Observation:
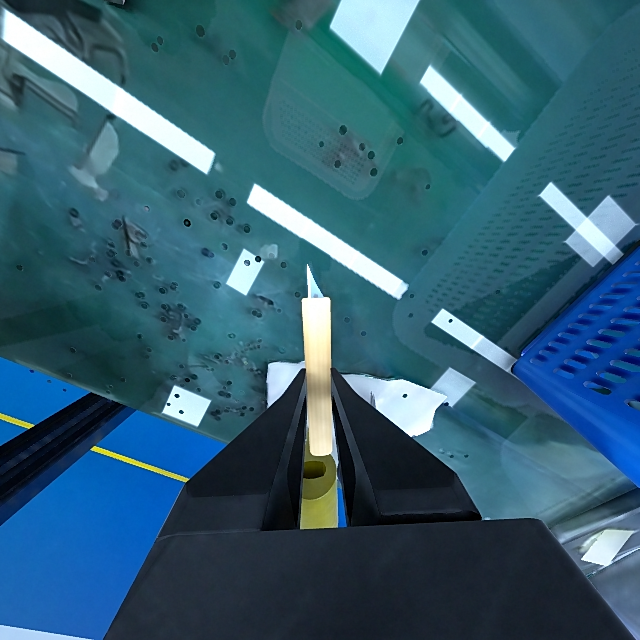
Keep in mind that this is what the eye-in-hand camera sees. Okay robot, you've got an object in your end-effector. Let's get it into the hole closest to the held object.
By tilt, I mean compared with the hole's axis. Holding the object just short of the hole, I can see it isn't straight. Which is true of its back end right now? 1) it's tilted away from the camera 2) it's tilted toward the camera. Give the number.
1

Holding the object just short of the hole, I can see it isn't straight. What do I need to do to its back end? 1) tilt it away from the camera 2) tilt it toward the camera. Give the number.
2

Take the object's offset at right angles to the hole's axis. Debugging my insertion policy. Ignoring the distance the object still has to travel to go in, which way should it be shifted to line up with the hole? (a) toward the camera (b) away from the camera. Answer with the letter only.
b

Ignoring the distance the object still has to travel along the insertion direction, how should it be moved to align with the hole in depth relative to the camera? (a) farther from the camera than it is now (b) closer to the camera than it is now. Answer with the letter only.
a

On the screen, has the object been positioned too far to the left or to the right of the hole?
It has been positioned too far to the right.

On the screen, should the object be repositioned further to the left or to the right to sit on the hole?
It should be repositioned further to the left.

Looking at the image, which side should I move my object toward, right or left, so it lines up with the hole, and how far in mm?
Left, 7.4 mm

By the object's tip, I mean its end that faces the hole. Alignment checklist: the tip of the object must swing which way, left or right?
right

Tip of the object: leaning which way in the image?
Left

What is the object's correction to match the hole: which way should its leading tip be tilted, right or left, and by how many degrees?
Right, 2 degrees
